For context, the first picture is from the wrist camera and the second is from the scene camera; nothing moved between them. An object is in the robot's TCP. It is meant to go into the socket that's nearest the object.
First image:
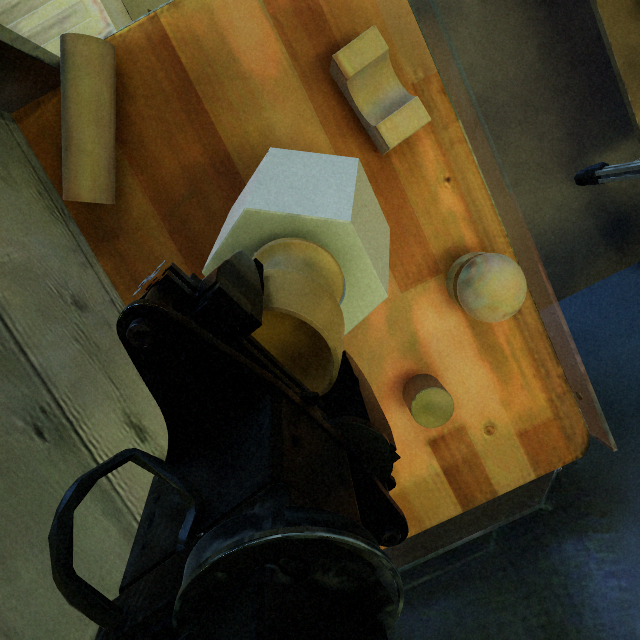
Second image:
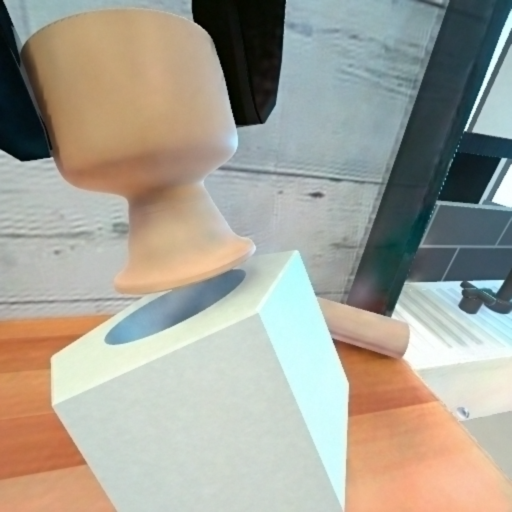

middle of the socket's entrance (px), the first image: [294, 285]
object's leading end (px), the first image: [295, 281]
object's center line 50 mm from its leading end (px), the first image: [275, 352]
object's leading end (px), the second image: [188, 265]
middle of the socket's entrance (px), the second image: [179, 300]
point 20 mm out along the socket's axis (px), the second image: [153, 246]
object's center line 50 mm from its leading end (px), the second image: [135, 88]
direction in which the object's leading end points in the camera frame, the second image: [0.22, 0.94, 0.25]
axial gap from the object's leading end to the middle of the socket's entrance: 11 mm
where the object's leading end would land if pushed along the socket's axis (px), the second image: [202, 295]
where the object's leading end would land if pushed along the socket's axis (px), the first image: [299, 266]

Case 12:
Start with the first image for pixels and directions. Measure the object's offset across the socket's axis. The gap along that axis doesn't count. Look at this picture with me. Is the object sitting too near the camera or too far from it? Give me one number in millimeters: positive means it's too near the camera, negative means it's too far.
+12 mm

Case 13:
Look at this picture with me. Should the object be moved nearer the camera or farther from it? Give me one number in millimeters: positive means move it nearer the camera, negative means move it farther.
-12 mm

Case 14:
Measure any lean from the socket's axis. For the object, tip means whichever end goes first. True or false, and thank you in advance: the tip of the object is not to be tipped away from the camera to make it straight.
True
